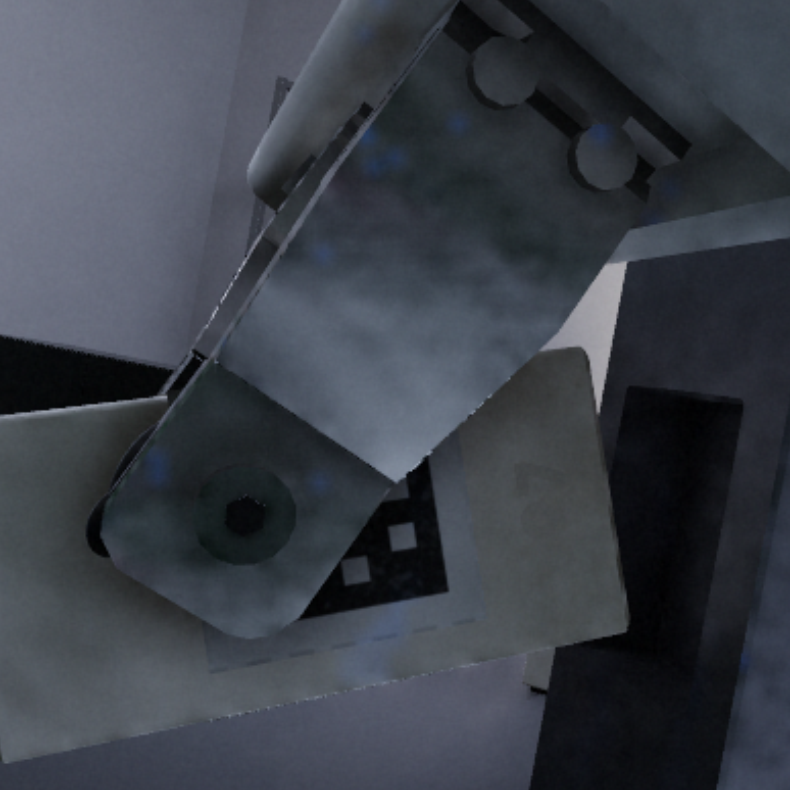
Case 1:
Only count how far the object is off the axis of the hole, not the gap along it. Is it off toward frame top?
Yes
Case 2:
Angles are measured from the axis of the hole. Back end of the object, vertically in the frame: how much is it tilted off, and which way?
18°, down
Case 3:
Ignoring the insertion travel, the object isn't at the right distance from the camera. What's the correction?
Bring it closer to the camera.
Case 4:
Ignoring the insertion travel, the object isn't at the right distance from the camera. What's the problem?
It's too far from the camera.
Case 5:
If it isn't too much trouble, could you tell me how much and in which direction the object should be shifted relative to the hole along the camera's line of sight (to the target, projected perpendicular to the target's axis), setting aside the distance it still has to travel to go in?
8.6 mm toward the camera
